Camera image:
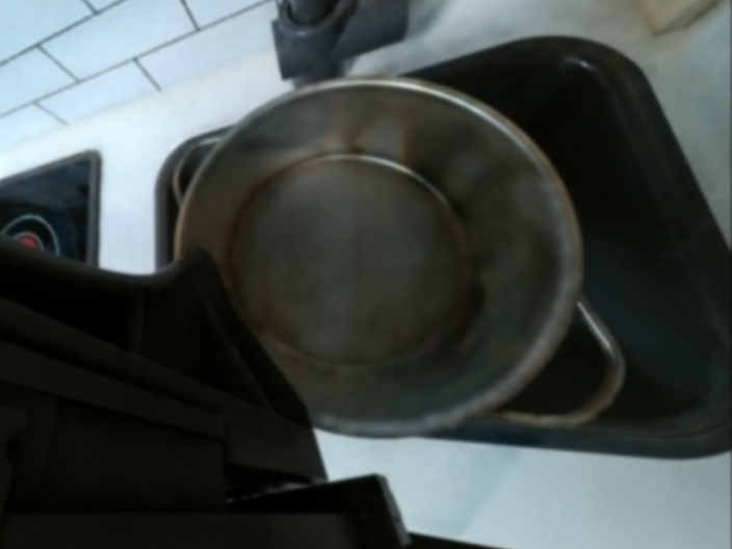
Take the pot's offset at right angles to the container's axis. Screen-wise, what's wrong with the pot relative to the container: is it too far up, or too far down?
It's too far down on the screen.
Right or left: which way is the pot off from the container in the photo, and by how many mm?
Left, 9.0 mm
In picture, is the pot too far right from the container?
No
